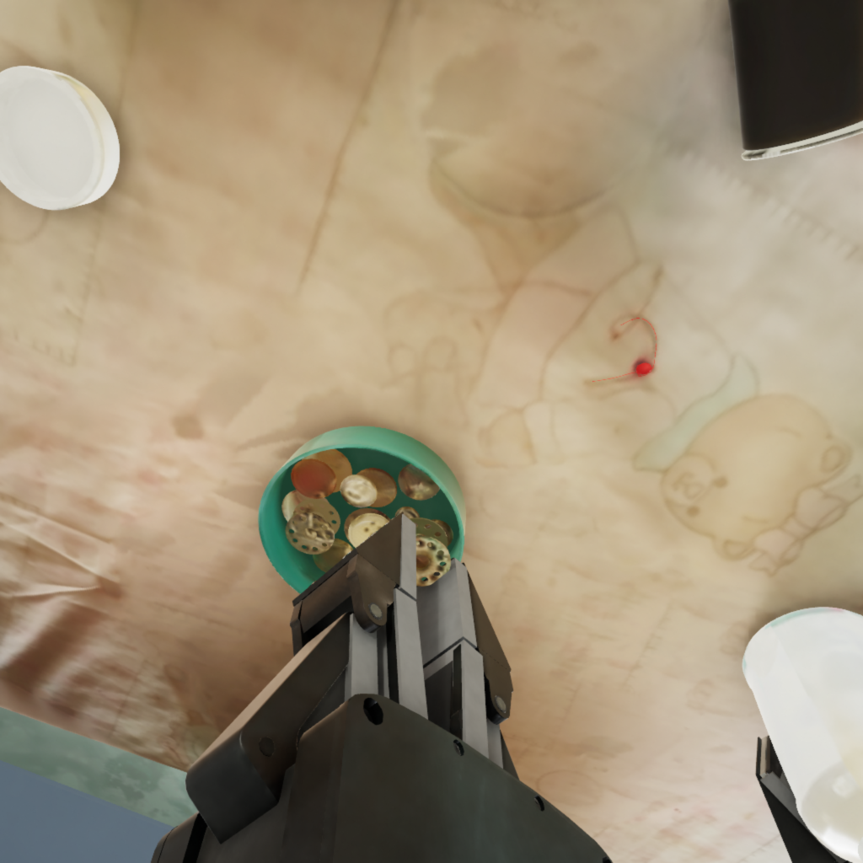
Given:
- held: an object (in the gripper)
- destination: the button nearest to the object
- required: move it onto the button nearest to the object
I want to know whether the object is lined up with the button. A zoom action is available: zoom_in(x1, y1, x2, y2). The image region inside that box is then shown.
zoom_in(330, 440, 500, 610)
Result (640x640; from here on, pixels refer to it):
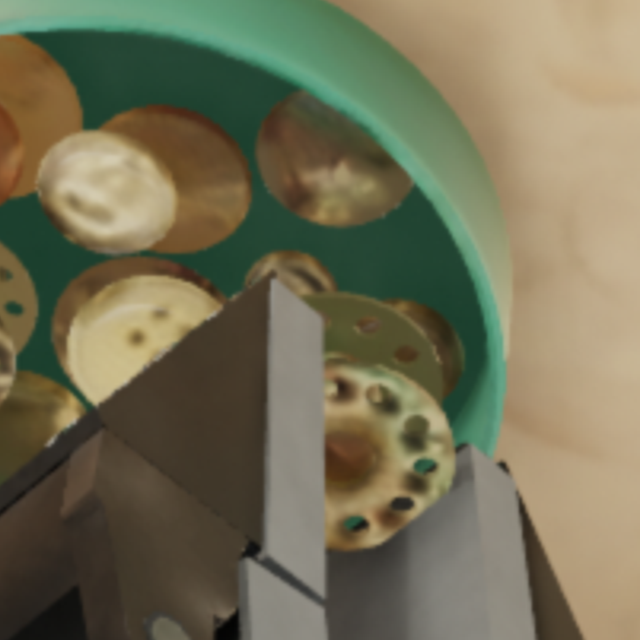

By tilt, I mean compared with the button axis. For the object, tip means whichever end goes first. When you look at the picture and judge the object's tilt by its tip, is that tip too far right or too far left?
The tip is too far left.

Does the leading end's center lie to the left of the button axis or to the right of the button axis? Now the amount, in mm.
4.7 mm right

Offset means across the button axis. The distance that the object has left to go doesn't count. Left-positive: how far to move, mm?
4.7 mm

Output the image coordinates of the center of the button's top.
[335, 161]

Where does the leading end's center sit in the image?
[334, 383]

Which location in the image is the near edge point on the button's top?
[350, 91]

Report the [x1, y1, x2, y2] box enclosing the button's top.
[255, 90, 416, 230]

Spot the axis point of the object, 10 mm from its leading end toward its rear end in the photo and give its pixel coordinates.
[335, 451]

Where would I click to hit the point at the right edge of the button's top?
[416, 178]

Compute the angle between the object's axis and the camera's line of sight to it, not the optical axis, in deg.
36

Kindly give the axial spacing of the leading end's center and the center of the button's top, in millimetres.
39.9

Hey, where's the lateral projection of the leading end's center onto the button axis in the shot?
[283, 378]

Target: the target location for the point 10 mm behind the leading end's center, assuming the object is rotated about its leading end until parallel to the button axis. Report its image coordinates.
[320, 450]

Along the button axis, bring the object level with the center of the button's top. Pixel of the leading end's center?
[378, 165]
